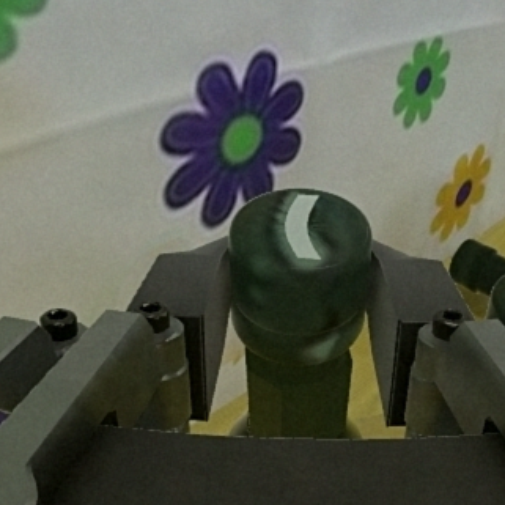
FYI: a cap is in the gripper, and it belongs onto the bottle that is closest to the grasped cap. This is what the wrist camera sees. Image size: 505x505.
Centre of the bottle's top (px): (297, 350)
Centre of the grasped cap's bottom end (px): (297, 319)
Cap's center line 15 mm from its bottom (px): (299, 273)
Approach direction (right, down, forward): [0.00, 0.90, 0.44]
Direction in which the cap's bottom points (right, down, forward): [-0.01, 0.86, 0.51]
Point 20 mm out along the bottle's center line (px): (298, 284)
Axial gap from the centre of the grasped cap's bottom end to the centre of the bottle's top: 4.4 mm
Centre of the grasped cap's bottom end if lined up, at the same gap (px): (297, 337)
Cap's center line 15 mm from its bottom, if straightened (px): (298, 269)
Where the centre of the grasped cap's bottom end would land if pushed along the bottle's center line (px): (297, 333)
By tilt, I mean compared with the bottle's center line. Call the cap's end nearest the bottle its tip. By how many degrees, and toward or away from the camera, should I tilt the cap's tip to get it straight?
5.1 degrees, toward the camera.
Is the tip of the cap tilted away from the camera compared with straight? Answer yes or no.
yes
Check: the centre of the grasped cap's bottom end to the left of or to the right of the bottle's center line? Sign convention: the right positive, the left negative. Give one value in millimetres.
-0.1
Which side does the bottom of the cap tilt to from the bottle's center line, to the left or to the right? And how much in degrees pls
0.6° left
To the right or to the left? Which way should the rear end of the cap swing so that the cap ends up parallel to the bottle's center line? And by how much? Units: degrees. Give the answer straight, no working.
0.6° left
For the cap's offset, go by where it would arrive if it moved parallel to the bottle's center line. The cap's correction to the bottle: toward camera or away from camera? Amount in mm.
Toward camera, 6.3 mm.
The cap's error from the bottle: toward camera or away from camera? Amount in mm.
Away from camera, 6.3 mm.
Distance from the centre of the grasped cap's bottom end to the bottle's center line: 6.3 mm
